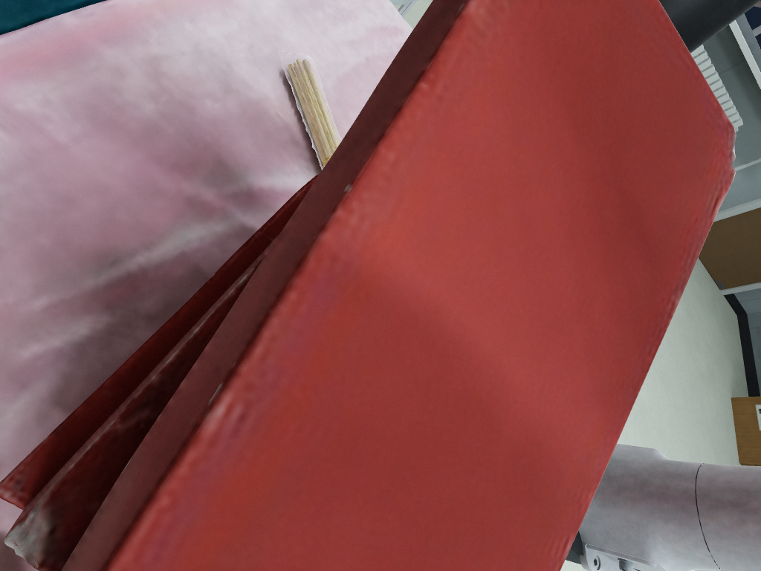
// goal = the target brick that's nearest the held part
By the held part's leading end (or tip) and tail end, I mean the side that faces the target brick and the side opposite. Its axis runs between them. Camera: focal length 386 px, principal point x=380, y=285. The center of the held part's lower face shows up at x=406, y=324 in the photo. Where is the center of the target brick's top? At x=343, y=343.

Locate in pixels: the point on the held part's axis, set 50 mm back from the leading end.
x=494, y=357

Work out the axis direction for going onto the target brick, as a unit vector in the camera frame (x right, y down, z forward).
[-0.58, 0.26, 0.77]

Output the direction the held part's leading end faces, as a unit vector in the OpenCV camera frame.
[-0.42, -0.08, 0.91]

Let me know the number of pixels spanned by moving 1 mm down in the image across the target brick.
2.0

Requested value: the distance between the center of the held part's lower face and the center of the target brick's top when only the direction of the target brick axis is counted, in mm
50.2 mm

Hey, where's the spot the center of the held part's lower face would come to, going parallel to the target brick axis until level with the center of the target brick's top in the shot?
x=341, y=343

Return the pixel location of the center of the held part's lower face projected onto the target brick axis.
x=409, y=324

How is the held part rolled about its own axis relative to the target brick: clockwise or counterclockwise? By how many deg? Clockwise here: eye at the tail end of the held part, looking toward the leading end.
counterclockwise, 11°

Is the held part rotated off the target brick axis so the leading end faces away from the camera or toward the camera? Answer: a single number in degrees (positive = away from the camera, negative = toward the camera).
16

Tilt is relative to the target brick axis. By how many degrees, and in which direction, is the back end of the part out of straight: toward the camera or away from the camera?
16°, toward the camera

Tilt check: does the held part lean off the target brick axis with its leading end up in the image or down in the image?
up

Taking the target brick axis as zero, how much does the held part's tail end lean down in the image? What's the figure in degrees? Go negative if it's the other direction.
17

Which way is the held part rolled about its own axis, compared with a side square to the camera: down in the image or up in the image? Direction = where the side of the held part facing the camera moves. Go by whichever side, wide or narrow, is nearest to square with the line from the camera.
up
